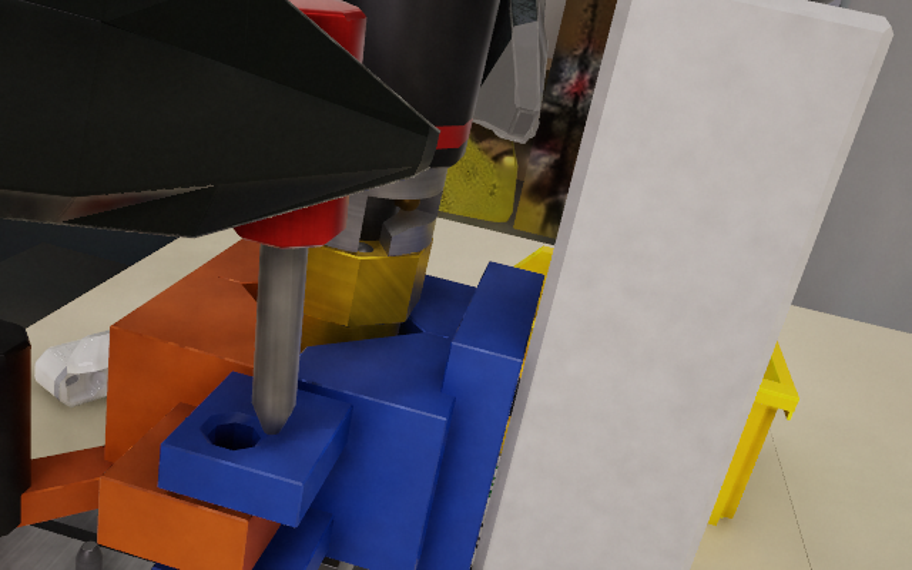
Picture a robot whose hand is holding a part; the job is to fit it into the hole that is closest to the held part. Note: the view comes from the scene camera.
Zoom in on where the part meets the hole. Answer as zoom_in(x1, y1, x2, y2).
zoom_in(110, 220, 420, 530)
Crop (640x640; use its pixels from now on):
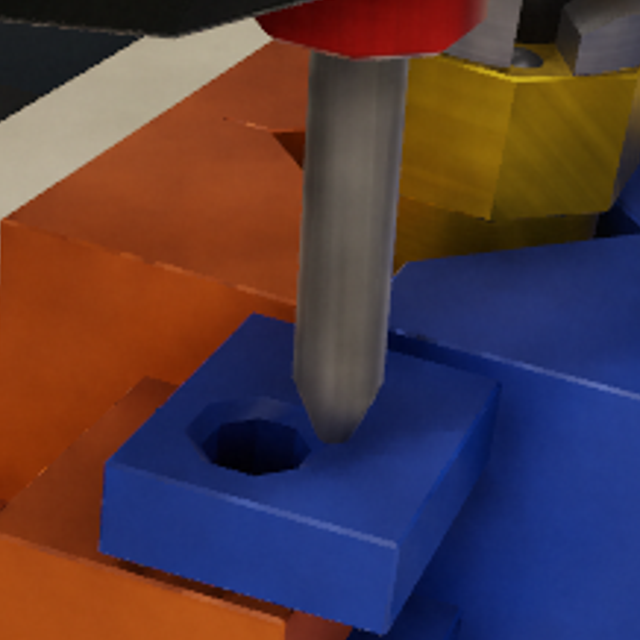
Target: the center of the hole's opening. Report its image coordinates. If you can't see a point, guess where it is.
(258, 434)
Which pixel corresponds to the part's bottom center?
(334, 436)
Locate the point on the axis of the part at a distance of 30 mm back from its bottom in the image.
(359, 62)
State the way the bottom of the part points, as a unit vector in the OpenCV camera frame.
[-0.14, 0.90, 0.41]
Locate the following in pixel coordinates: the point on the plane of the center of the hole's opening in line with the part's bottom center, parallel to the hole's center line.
(332, 450)
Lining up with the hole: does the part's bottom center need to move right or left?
left
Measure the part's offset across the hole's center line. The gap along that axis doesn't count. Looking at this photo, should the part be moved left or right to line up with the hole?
It should be moved left.
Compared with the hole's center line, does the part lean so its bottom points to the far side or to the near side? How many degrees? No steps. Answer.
far side, 1.2°
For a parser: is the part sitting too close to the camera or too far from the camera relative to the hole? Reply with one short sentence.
It is too close to the camera.
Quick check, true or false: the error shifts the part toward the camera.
True
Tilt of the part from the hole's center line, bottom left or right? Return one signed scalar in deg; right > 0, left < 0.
3.0
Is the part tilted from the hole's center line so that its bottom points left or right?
right
